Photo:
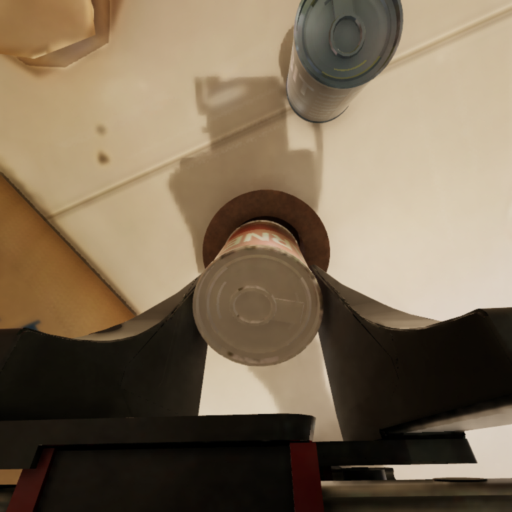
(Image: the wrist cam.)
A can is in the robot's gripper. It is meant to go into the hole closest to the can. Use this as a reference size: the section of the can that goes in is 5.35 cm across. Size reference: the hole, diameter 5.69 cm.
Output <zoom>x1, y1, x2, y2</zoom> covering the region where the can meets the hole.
<zoom>190, 190, 340, 340</zoom>
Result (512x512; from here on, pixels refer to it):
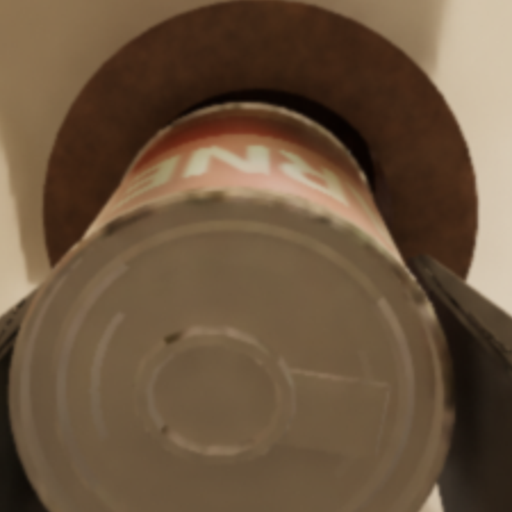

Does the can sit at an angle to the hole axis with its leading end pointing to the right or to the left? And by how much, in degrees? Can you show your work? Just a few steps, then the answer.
Leading end at [244, 234]
50 mm back along its center line: [238, 320]
If it were straight, that would be at [234, 318]
The difference has a component of 4.2 px to the right
At about 6.65 px/mm, that's 4.2 / 6.65 = 0.6 mm
Its tail end leans asin(0.6 / 50) = 1° that way, so its leading end points to the left
So: left, 1°

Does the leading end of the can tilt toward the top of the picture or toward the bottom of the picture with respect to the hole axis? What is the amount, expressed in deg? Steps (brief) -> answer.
Leading end at [244, 234]
50 mm back along its center line: [238, 320]
If it were straight, that would be at [234, 318]
The difference has a component of 1.8 px toward the bottom of the picture
At about 6.29 px/mm, that's 1.8 / 6.29 = 0.3 mm
Its tail end leans asin(0.3 / 50) = 0° that way
So: 0°
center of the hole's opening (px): [257, 223]
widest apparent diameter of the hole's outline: 268 px
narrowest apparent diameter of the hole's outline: 259 px
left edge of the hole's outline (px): [124, 221]
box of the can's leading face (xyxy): [113, 102, 377, 358]
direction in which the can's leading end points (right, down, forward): [0.04, -0.25, 0.97]
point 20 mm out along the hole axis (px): [256, 248]

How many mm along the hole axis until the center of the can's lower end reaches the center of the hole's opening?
Unclear from nearly end-on: roughly 0 to 16 mm. A side view would help.
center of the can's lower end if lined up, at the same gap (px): [257, 235]
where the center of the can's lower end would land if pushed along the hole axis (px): [245, 222]
